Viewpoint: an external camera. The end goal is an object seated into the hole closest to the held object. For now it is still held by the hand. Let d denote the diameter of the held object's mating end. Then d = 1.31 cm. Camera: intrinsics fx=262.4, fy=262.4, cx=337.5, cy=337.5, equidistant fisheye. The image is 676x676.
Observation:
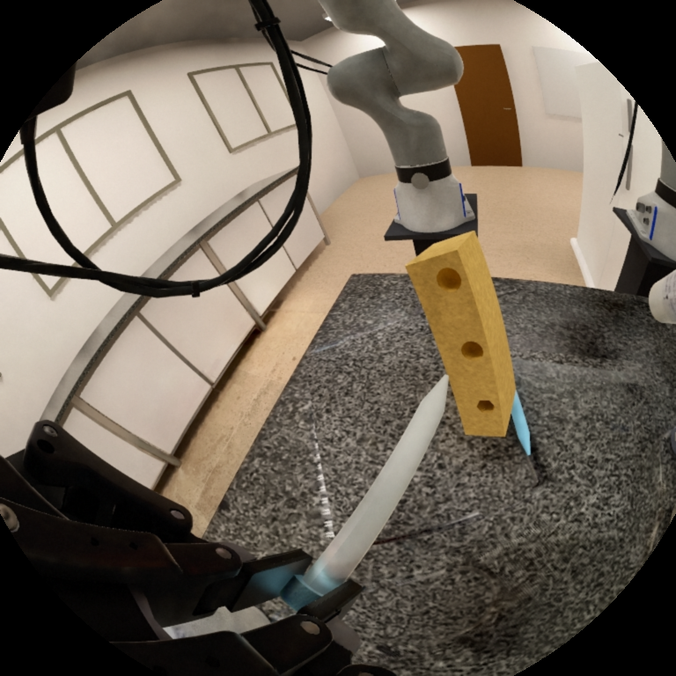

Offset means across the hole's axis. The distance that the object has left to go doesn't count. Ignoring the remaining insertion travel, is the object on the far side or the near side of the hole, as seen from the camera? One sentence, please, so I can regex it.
It is on the far side.
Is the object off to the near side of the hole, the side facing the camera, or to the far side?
far
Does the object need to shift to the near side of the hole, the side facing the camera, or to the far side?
near
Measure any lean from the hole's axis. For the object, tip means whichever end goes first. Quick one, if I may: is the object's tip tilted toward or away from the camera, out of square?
Toward
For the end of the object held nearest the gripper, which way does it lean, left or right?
right
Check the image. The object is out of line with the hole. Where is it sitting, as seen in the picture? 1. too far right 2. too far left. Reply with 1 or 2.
2
